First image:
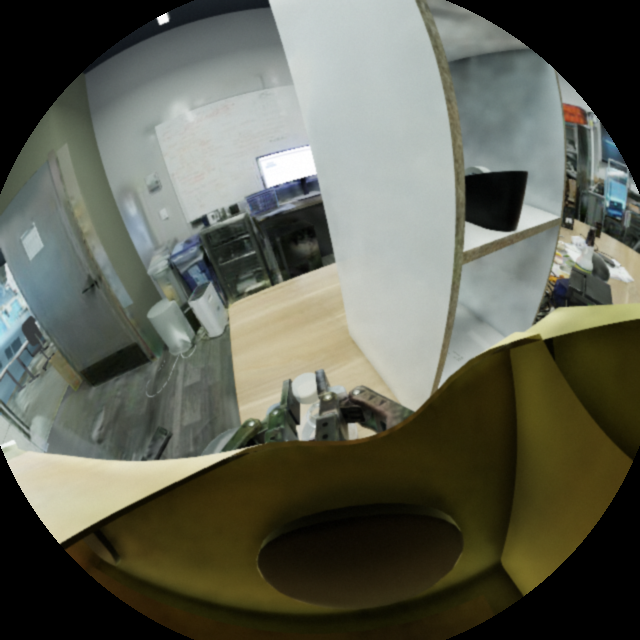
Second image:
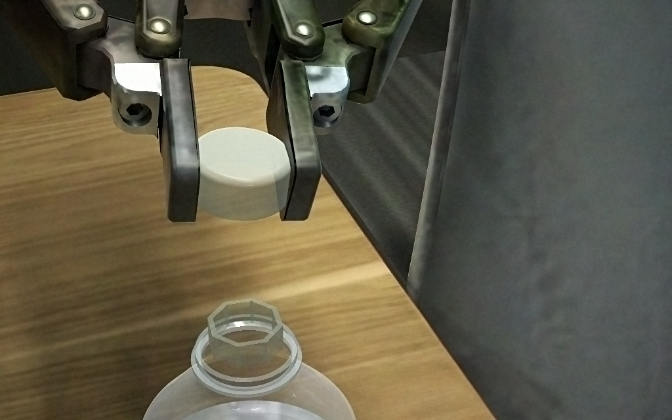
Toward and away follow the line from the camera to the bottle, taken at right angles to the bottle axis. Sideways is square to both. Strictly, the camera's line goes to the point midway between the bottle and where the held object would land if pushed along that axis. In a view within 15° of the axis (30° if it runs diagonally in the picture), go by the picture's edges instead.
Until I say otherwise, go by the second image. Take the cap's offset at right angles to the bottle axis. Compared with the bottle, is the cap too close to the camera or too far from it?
Too far

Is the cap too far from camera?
Yes

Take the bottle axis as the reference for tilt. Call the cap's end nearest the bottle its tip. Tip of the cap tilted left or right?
Left

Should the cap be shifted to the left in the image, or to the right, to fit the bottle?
It should be shifted to the right.

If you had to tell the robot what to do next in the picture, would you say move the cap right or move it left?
I'd say move it right.

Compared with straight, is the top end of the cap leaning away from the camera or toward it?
Toward

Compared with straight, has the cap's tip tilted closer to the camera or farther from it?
Farther from the camera.

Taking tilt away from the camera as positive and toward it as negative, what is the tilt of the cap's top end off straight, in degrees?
-2°
